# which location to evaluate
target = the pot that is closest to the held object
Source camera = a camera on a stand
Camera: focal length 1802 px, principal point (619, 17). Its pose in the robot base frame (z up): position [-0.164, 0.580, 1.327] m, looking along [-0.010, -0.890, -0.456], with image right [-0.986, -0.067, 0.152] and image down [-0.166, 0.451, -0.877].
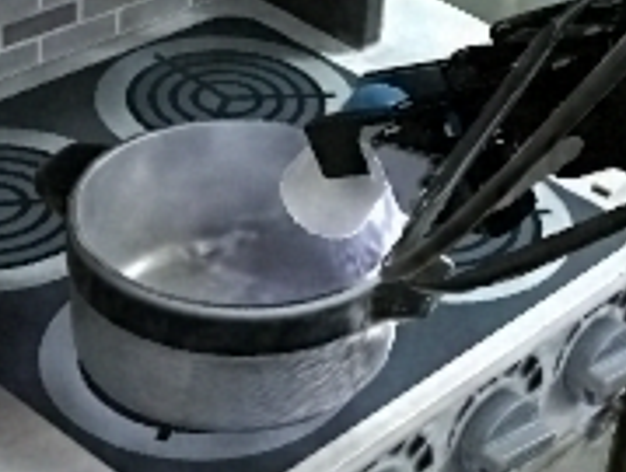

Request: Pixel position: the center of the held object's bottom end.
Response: (321, 202)
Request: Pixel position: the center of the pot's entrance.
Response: (243, 205)
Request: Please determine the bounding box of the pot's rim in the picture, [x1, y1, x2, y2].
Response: [78, 121, 402, 303]
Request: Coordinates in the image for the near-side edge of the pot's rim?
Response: (232, 303)
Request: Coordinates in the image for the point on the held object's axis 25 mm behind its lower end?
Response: (352, 161)
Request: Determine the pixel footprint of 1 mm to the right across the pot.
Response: 2.8
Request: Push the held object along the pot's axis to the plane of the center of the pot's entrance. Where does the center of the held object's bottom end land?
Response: (319, 221)
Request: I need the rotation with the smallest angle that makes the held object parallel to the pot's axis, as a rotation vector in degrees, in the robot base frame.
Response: [11, 24, 0]
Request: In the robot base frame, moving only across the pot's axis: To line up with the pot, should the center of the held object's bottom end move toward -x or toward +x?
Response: +x
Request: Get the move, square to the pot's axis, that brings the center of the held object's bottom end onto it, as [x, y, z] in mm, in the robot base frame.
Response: [28.4, -2.1, 0.0]
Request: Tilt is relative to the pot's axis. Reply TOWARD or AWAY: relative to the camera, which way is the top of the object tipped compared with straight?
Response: TOWARD
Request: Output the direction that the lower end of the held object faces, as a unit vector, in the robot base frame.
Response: [0.40, -0.19, -0.90]
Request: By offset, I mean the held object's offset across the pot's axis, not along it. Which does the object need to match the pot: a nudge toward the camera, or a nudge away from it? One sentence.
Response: It needs a nudge away from the camera.
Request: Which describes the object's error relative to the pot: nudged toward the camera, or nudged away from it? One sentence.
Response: It's nudged toward the camera.
